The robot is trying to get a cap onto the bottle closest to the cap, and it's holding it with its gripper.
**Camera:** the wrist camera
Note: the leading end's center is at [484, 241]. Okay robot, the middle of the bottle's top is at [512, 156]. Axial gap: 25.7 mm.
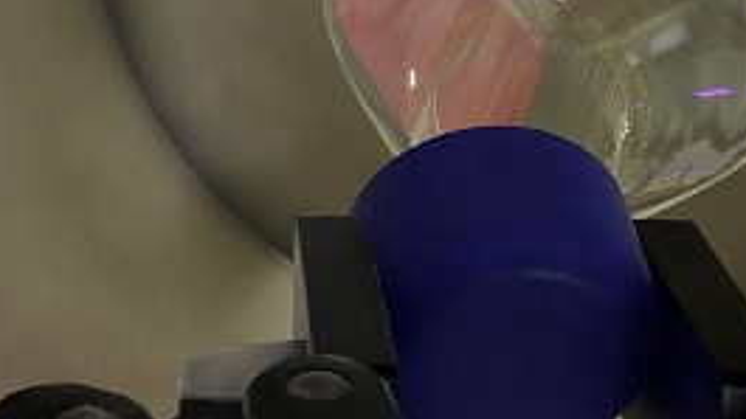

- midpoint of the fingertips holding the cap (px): [486, 298]
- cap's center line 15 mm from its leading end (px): [507, 334]
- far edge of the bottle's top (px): [481, 244]
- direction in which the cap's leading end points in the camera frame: [-0.02, -0.53, 0.85]
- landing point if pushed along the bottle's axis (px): [514, 155]
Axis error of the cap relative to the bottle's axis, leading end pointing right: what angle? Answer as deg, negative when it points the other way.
-20
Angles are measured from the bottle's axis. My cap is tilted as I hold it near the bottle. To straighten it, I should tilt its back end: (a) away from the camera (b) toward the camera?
b
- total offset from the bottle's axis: 0 mm
